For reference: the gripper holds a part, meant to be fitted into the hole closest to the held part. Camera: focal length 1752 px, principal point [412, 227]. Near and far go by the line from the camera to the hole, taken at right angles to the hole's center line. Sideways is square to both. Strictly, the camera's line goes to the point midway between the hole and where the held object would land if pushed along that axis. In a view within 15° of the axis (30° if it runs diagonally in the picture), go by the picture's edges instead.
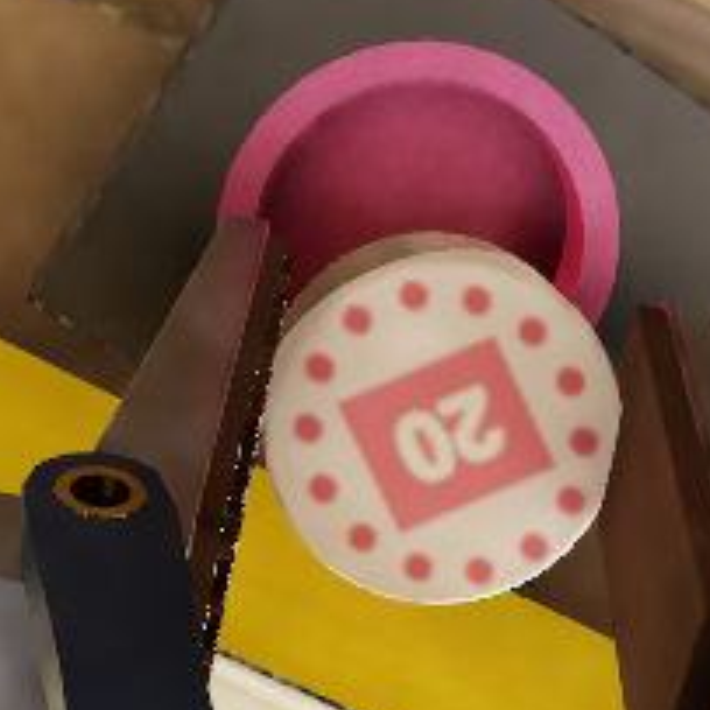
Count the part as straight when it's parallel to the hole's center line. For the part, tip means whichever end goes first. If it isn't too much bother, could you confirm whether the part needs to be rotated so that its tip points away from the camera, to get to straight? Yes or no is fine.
No

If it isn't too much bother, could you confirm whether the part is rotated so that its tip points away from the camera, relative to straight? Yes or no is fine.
Yes

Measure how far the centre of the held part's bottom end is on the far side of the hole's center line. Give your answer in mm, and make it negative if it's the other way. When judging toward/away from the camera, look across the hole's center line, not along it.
12.7

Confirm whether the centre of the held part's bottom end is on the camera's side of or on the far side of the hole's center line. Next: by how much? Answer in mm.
12.7 mm to the far side
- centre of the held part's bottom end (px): [427, 394]
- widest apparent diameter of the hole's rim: 333 px
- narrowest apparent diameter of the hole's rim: 319 px
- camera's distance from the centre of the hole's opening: 19.1 cm
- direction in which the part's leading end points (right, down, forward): [-0.11, -0.16, 0.98]
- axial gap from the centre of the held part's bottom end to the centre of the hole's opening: 9.1 mm
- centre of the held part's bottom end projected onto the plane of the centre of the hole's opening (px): [416, 368]
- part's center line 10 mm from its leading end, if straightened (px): [439, 425]
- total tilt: 3 degrees
